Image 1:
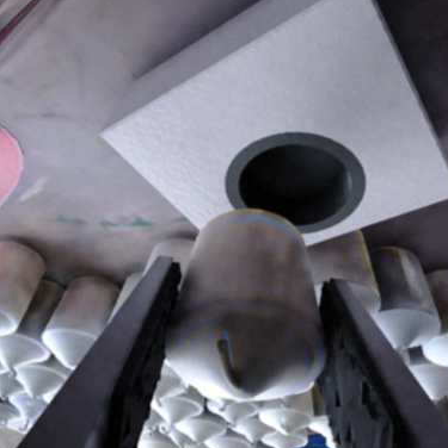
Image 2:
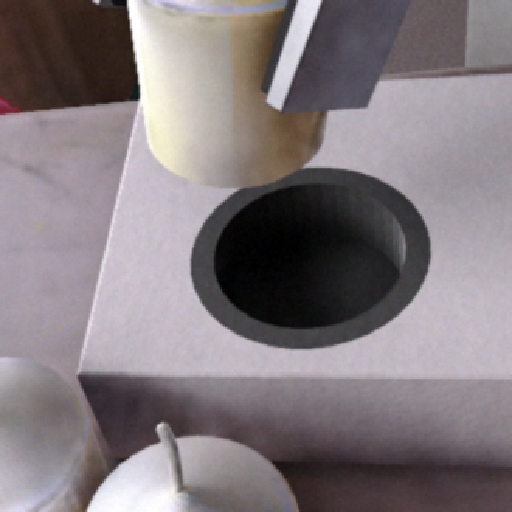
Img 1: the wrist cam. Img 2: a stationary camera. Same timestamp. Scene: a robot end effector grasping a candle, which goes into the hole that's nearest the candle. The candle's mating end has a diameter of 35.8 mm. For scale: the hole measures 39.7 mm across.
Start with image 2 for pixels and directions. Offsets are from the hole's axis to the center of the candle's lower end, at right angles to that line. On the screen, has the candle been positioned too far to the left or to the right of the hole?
It has been positioned too far to the left.

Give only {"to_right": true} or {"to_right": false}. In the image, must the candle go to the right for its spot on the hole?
{"to_right": true}

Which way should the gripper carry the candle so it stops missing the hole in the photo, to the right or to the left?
It should carry it to the right.

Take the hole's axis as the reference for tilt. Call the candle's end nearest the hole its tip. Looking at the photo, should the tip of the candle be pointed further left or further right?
It should be pointed further right.

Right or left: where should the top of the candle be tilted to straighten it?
left

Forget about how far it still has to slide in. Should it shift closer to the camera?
Yes

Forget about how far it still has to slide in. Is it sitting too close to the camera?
No

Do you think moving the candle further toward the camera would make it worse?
No

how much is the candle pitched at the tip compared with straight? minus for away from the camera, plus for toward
+5.2°

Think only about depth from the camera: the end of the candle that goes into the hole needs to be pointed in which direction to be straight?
Away from the camera

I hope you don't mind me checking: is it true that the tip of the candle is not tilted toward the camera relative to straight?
No
